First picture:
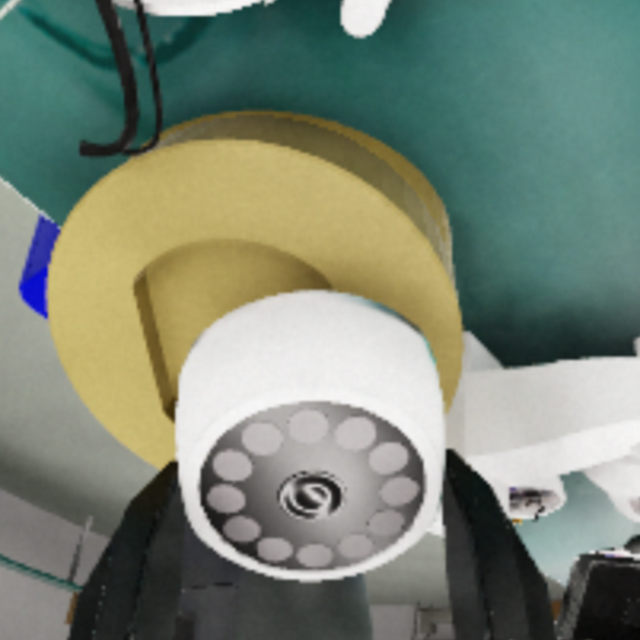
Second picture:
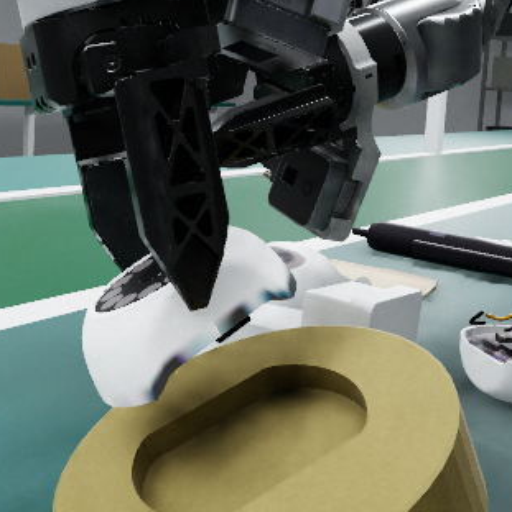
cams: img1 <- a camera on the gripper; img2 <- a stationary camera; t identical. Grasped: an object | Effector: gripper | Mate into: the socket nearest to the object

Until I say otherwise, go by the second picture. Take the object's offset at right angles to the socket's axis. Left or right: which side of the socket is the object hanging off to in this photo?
left
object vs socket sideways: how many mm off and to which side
3.4 mm, left
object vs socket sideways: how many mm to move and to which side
3.4 mm, right
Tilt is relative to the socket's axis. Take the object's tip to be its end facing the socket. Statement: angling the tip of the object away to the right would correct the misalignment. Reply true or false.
false
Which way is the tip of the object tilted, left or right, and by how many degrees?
Right, 10 degrees
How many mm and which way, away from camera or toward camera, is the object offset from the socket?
27.6 mm away from the camera.
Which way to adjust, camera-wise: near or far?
Near.
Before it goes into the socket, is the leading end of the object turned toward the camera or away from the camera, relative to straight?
toward
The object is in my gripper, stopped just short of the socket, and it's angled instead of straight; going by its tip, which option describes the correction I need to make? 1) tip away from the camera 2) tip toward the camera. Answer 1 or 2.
1
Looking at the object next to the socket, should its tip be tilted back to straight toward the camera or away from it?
Its tip should be tilted back away from the camera.
